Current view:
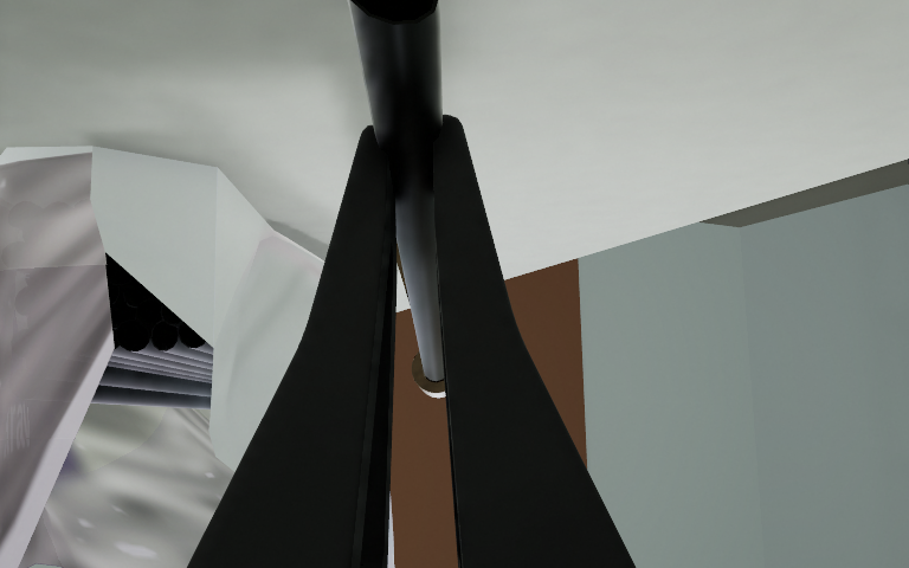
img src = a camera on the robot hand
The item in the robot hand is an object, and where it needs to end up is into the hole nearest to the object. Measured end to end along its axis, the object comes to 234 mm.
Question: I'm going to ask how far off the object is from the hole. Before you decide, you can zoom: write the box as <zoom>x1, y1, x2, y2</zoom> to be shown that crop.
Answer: <zoom>370, 320, 490, 440</zoom>
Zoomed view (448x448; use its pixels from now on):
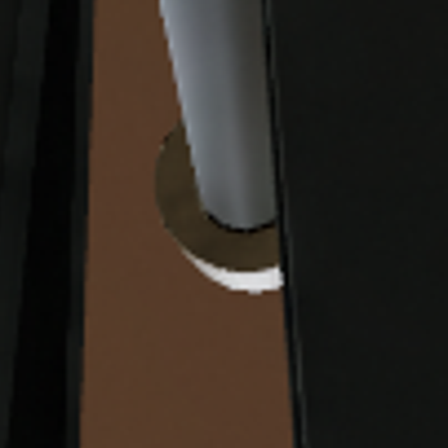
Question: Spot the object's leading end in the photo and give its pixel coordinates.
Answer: (245, 183)
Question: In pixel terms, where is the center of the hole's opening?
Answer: (245, 182)
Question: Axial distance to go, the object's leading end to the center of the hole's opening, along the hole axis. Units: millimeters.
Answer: Can't tell exactly from nearly end-on: probably 0 to 12 mm. A side view would settle it.
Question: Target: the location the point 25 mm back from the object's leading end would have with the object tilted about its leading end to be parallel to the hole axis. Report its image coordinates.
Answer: (240, 166)
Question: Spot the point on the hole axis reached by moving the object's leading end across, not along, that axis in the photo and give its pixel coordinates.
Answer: (244, 178)
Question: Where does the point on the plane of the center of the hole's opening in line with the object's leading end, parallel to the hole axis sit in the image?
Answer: (246, 186)
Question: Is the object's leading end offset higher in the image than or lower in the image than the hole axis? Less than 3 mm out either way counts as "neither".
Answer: neither
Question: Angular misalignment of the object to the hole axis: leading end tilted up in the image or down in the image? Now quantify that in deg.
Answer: 5 degrees down
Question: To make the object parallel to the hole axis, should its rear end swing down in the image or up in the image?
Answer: down
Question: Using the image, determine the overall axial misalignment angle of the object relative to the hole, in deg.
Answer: 5
